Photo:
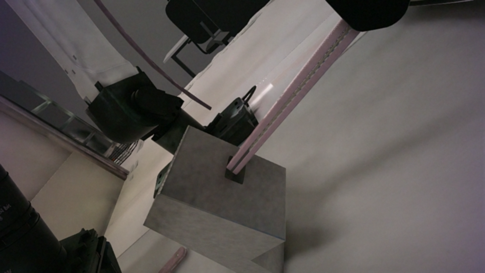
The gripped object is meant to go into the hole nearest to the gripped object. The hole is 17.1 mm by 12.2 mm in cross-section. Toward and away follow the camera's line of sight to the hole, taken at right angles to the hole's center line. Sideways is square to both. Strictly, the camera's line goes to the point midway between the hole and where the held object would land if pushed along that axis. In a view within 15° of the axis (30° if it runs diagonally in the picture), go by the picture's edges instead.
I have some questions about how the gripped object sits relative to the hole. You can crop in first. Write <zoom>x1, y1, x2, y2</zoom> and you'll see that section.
<zoom>180, 110, 280, 210</zoom>
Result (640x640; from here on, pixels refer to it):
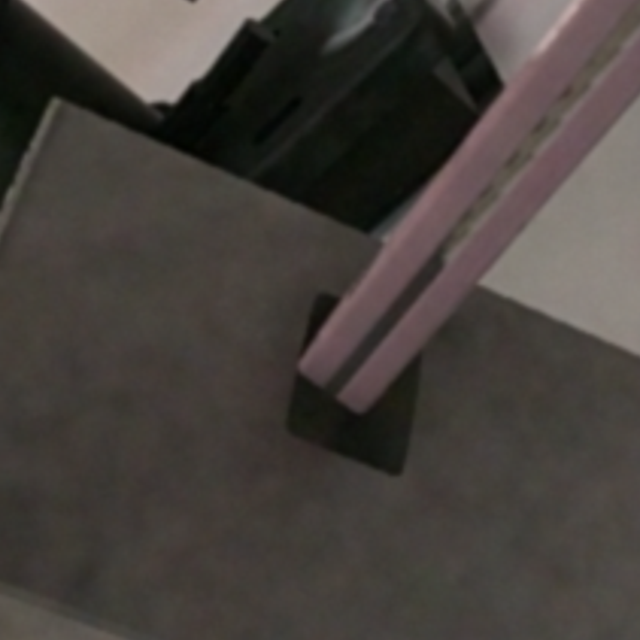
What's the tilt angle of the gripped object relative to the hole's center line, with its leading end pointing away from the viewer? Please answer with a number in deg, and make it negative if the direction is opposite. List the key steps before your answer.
If it were straight, the gripped object would be seen about 41° from end-on
It's seen about 40° from end-on
Its rear end leans 41 - 40 = 1° toward the viewer, so its leading end points away from the viewer
Answer: 1
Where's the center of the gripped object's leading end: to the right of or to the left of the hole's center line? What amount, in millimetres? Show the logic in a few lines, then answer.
Leading end at (341,367), hole at (358,381)
Gap along the axis ≈ 0.3 mm
Pushed straight in, it lands at (340,369)
Its miss has a component of 21.1 px to the left
Scale that way ≈ 10.7 px/mm
Offset = 21.1 / 10.7 = 2.0 mm
Answer: Left, 2.0 mm
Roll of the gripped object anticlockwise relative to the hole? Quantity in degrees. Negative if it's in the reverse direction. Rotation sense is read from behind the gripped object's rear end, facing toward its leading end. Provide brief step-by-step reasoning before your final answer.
Across its leading end, its midline runs from (310,345) to (373,390)
Matched to the hole, that would run from (306,353) to (376,382)
So it's rolled about 16° clockwise
Answer: -16
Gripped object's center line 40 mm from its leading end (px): (560,103)
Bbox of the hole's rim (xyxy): [282, 287, 426, 480]
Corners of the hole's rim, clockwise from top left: (315,287), (426,335), (403,480), (282,431)
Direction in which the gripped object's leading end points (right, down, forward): [-0.44, 0.59, 0.68]
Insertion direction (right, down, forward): [-0.44, 0.60, 0.67]
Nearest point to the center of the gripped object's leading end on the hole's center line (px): (359,379)
